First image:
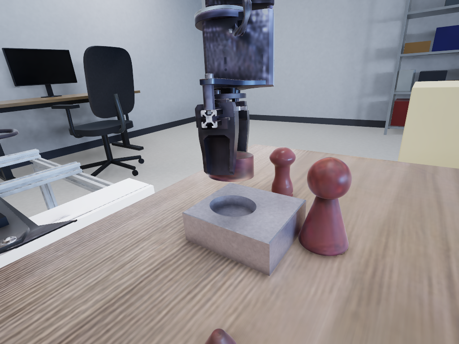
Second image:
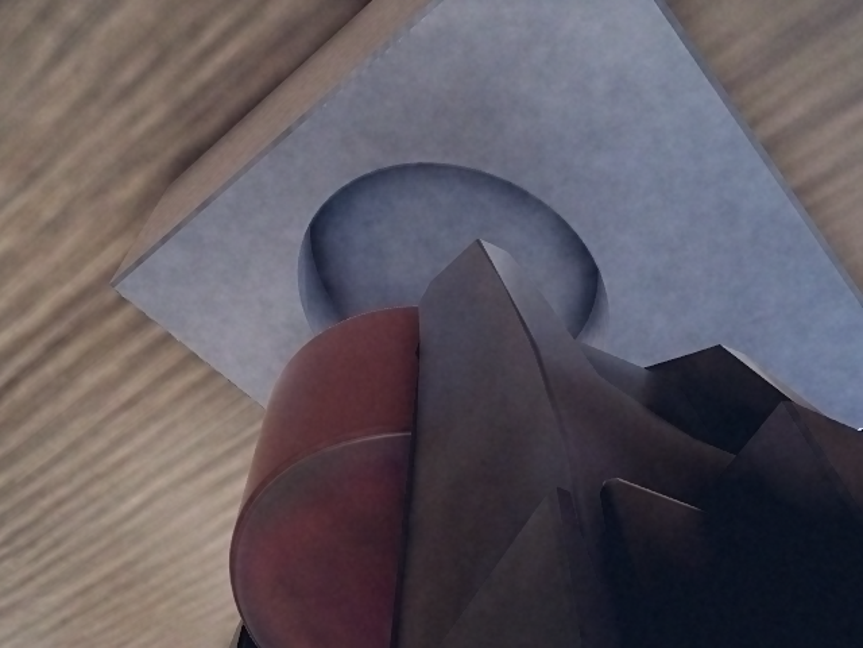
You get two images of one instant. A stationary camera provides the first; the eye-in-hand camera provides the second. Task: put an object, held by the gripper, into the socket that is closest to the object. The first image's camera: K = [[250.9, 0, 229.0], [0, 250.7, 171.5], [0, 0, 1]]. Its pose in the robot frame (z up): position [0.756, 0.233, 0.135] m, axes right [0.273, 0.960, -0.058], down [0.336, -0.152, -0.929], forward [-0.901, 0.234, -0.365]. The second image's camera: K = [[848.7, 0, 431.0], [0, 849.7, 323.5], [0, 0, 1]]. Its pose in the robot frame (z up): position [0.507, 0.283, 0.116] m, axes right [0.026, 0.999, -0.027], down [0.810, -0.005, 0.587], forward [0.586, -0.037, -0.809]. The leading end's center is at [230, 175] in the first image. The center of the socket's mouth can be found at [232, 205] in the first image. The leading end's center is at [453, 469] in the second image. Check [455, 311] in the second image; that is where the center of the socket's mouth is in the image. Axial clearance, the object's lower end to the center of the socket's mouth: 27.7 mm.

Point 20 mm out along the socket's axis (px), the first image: [231, 184]
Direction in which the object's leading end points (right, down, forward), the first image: [0.03, 0.96, 0.27]
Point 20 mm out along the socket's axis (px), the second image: [454, 418]
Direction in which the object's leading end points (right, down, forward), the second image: [-0.02, -0.51, 0.86]
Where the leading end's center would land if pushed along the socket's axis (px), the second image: [455, 309]
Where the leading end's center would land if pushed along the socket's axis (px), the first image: [232, 205]

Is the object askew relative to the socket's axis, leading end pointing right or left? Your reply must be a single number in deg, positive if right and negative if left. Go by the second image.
-3

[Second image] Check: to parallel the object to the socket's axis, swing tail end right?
No

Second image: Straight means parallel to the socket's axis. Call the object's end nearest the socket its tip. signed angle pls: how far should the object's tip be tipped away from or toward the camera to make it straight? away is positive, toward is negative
-5°

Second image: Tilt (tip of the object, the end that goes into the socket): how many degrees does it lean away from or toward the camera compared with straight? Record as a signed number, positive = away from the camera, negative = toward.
5°

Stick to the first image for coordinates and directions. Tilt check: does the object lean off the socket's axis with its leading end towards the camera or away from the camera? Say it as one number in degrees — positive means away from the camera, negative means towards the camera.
-6

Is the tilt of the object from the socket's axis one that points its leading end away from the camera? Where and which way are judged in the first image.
No
